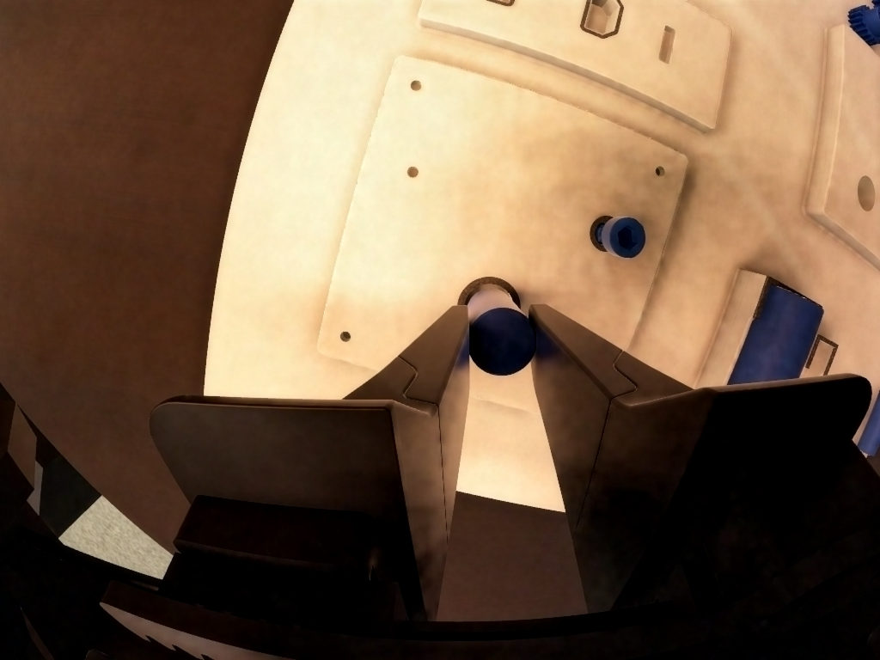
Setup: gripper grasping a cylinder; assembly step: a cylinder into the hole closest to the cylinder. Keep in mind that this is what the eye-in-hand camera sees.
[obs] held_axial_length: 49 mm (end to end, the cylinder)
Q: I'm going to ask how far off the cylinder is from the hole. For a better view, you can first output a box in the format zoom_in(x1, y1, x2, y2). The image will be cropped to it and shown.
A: zoom_in(410, 250, 560, 400)
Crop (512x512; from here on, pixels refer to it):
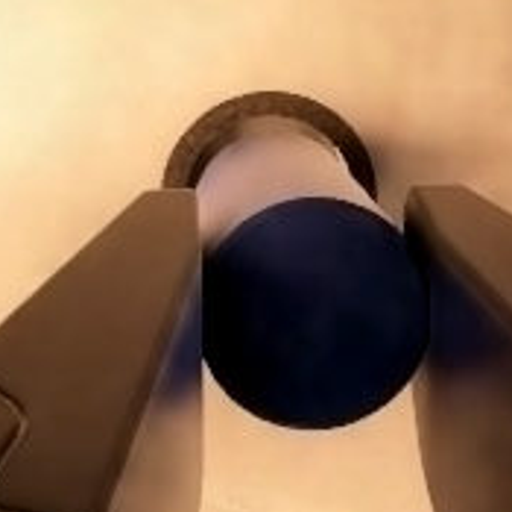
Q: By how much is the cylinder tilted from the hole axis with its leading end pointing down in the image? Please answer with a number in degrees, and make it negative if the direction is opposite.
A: 4
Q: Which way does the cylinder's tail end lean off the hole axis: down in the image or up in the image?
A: up
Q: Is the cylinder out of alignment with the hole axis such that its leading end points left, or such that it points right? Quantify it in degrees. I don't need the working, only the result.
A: 3° right
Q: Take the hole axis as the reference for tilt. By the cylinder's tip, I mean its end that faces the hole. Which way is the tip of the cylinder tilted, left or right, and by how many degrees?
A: Right, 3 degrees
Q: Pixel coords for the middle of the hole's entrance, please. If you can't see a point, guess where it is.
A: (269, 200)
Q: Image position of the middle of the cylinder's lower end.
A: (274, 210)
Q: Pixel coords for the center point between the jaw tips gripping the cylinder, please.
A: (285, 254)
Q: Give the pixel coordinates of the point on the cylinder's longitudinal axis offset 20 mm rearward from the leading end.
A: (288, 244)
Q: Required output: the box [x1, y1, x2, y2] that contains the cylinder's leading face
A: [193, 130, 354, 290]
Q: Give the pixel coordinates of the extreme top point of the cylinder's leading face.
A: (275, 129)
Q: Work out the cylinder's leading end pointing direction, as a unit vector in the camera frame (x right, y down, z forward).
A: [0.05, -0.18, 0.98]
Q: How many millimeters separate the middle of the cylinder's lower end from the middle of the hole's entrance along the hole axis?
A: Unclear from nearly end-on: roughly 0 to 8 mm. A side view would help.
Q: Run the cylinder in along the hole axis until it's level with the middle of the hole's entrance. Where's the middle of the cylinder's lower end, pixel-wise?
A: (271, 204)
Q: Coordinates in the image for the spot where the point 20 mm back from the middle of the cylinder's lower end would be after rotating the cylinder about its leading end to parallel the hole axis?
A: (297, 262)
